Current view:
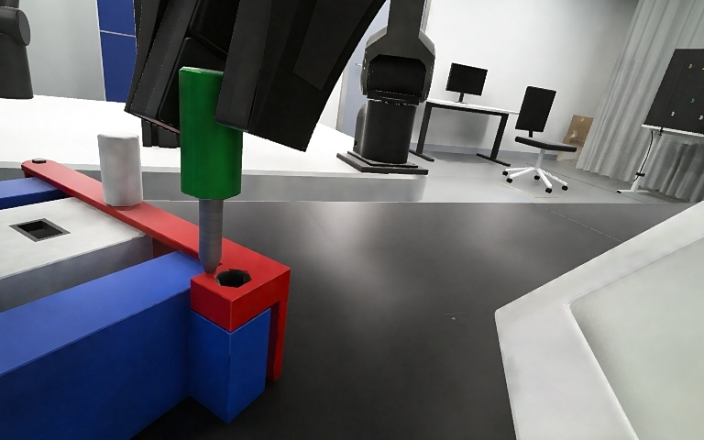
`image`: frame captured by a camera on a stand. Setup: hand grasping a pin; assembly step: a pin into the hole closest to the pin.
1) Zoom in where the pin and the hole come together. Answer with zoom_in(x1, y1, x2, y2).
zoom_in(120, 180, 290, 350)
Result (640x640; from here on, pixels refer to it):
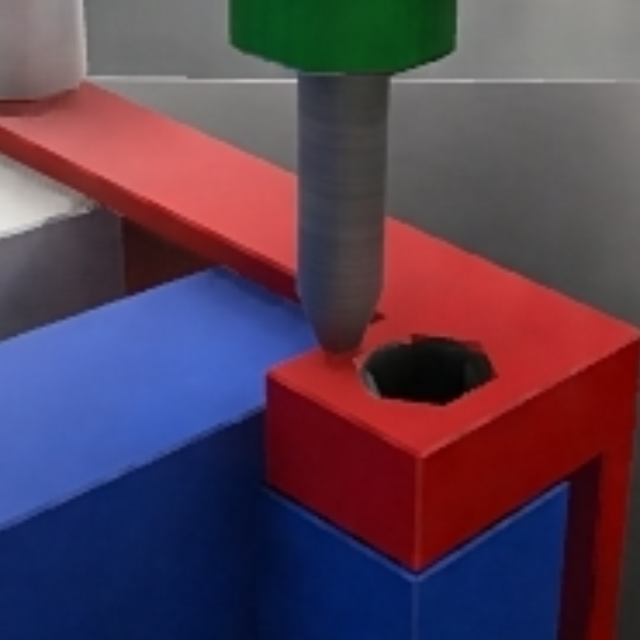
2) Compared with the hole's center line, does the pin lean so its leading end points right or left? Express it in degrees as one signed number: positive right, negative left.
-0.3
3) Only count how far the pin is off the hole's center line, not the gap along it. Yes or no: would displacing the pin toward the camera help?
Yes
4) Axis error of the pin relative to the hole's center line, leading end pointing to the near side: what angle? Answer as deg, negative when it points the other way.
-0.7
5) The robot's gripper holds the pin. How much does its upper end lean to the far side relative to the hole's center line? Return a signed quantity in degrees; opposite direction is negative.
-0.7
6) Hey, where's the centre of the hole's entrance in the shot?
[426, 368]
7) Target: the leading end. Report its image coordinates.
[340, 346]
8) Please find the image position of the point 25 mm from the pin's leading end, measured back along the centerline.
[344, 29]
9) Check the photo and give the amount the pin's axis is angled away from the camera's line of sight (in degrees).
59.1°
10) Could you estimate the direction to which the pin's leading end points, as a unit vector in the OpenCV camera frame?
[-0.15, 0.92, 0.37]
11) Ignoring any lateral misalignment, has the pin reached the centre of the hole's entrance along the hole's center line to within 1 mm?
Yes
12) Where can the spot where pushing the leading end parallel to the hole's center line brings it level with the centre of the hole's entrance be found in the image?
[340, 352]
